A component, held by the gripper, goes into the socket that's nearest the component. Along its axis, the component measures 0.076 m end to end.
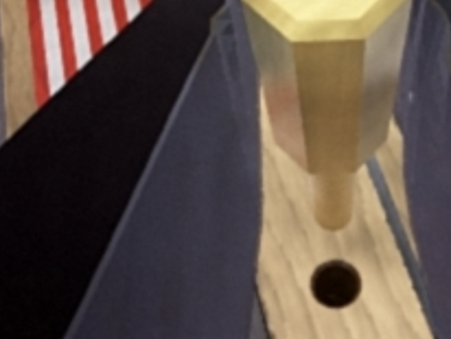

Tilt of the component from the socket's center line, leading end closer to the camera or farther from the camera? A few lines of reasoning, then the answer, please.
If it were straight, the component would be seen about 28° from end-on
It's seen about 13° from end-on
Its top leans 28 - 13 = 15° closer to the camera, so its leading end points farther from the camera
So: Farther
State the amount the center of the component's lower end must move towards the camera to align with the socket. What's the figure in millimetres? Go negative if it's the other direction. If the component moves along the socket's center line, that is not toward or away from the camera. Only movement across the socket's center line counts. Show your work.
Leading end at (332, 213), socket at (335, 283)
Gap along the axis ≈ 5.9 mm
Pushed straight in, it lands at (333, 231)
Its miss has a component of 52.2 px farther from the camera
Scale that way ≈ 6.08 px/mm
Offset = 52.2 / 6.08 = 8.6 mm
So: 8.6
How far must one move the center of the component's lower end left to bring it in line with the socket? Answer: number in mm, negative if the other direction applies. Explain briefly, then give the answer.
Leading end at (332, 213), socket at (335, 283)
Gap along the axis ≈ 5.9 mm
Pushed straight in, it lands at (333, 231)
Its miss has a component of 2.0 px left
Scale that way ≈ 6.53 px/mm
Offset = 2.0 / 6.53 = 0.3 mm
So: -0.3
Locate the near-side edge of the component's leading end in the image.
(333, 233)
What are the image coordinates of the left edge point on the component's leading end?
(313, 213)
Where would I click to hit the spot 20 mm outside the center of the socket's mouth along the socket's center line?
(335, 219)
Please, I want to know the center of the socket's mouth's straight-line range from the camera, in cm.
12.8 cm
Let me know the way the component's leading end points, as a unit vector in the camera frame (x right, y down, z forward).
[0.00, 0.41, 0.91]
